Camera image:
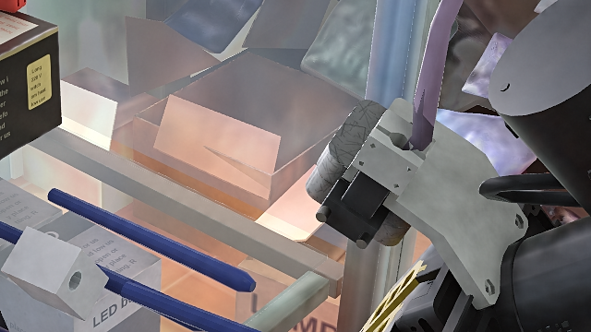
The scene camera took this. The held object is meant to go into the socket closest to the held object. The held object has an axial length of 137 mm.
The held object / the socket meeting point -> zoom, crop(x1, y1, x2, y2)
crop(40, 182, 190, 332)
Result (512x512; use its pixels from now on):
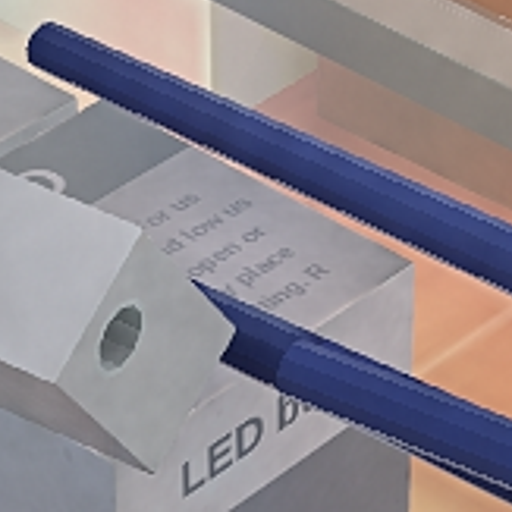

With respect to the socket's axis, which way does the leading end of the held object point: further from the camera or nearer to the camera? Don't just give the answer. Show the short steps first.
If it were straight, the held object would be seen about 63° from end-on
It's seen about 67° from end-on
Its rear end leans 67 - 63 = 4° further from the camera, so its leading end points nearer to the camera
Final answer: Nearer

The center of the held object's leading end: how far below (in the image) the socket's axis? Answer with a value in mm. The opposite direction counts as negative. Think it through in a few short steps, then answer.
Leading end at (291, 367), socket at (120, 338)
Gap along the axis ≈ 26.3 mm
Pushed straight in, it lands at (131, 300)
Its miss has a component of 39.5 px toward the top of the picture
Scale that way ≈ 7.48 px/mm
Offset = 39.5 / 7.48 = 5.3 mm
Final answer: -5.3
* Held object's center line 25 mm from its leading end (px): (455, 432)
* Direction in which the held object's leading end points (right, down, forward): [-0.90, -0.31, 0.30]
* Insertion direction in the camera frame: [-0.88, -0.31, 0.37]
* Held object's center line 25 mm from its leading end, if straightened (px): (448, 434)
